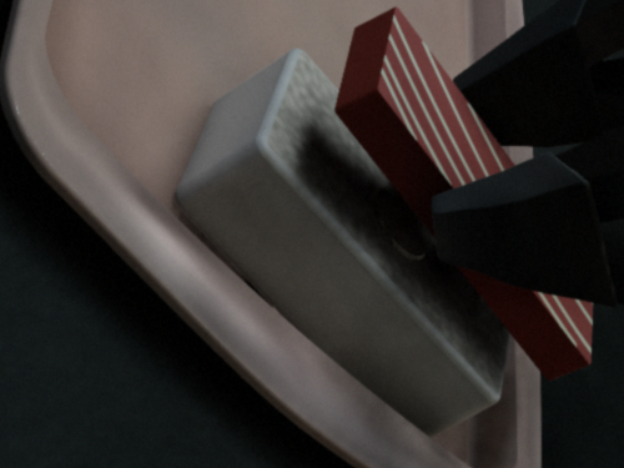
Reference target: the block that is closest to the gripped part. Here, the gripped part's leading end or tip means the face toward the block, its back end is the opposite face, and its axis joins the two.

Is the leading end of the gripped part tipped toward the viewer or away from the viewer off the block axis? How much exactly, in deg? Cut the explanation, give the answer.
1° toward
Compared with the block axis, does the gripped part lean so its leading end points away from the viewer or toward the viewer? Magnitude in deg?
1° toward
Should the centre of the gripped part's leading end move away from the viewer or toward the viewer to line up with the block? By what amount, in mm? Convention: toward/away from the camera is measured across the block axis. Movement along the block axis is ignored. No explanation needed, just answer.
1.2 mm away
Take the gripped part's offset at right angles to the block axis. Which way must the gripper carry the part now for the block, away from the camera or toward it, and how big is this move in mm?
Away from the camera, 1.2 mm.
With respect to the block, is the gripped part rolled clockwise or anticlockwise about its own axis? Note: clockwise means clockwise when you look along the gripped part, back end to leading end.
anticlockwise
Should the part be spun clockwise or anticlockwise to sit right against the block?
clockwise
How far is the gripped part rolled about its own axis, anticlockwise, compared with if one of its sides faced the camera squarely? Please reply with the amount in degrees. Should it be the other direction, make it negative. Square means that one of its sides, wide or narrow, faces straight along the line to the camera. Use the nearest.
33
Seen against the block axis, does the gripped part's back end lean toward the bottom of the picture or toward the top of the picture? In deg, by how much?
6° down
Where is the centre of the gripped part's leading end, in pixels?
(452, 206)
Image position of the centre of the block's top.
(402, 221)
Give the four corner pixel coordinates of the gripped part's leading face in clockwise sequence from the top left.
(352, 23), (554, 288), (548, 382), (333, 111)
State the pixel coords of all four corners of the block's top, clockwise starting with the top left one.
(301, 40), (520, 291), (503, 404), (265, 139)
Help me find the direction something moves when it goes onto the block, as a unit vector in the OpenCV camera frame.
[-0.77, 0.46, 0.45]
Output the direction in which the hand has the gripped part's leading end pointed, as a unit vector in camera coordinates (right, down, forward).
[-0.82, 0.37, 0.43]
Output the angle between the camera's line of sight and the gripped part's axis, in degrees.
67
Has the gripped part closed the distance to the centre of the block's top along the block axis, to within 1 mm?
no
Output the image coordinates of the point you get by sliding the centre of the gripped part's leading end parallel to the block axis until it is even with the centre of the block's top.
(406, 233)
